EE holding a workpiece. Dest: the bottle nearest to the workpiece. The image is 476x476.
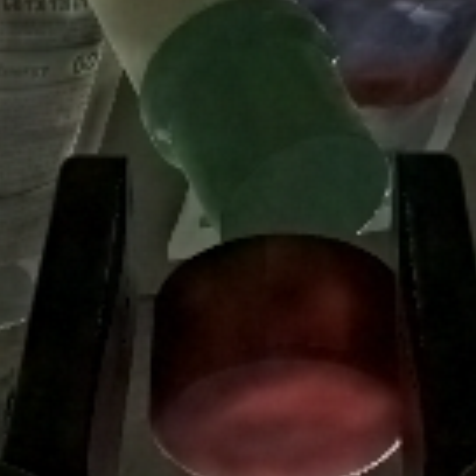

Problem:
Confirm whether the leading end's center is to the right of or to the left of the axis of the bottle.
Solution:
Left

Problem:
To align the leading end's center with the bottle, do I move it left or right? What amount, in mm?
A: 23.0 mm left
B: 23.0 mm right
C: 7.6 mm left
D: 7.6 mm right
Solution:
D

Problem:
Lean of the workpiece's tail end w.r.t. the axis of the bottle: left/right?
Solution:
Left

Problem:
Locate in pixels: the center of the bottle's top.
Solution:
(307, 204)

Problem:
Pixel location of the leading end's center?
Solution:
(280, 308)

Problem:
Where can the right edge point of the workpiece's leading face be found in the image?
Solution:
(401, 280)

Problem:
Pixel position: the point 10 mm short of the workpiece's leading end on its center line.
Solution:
(282, 396)

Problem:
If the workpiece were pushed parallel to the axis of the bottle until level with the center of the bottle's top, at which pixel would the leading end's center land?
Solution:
(241, 228)

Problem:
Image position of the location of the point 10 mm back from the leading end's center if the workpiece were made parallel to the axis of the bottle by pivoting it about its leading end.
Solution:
(317, 384)
